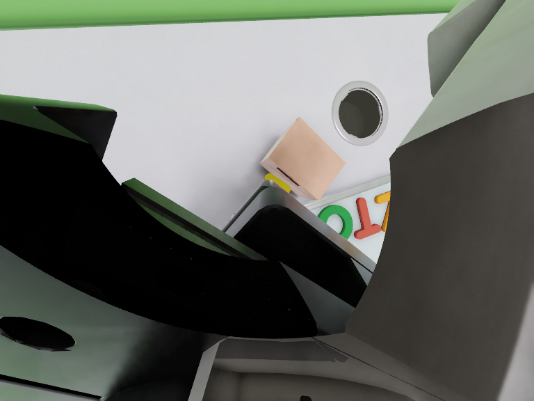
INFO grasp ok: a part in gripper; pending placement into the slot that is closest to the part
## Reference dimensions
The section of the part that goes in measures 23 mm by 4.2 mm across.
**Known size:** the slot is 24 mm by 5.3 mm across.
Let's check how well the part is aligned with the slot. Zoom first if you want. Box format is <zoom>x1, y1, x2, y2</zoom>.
<zoom>230, 110, 330, 210</zoom>
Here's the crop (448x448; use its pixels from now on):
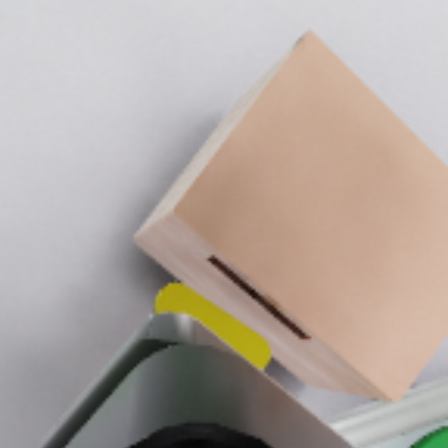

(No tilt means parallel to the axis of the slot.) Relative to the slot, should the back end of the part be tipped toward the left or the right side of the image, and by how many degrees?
Toward the left side, 4 degrees

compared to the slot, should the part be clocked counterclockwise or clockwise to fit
clockwise

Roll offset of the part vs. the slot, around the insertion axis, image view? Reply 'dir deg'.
ccw 7

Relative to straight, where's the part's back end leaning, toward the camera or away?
It's leaning toward the camera.

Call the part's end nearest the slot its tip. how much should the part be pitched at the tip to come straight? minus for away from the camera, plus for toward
+11°

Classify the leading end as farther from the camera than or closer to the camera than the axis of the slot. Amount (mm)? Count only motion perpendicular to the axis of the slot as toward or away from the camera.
Closer, 2 mm

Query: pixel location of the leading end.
(224, 312)

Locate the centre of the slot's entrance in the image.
(259, 299)

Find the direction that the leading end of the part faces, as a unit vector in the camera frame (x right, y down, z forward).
[0.52, -0.82, 0.23]

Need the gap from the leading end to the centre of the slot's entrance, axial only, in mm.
6 mm

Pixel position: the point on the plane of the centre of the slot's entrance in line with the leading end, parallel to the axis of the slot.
(244, 285)
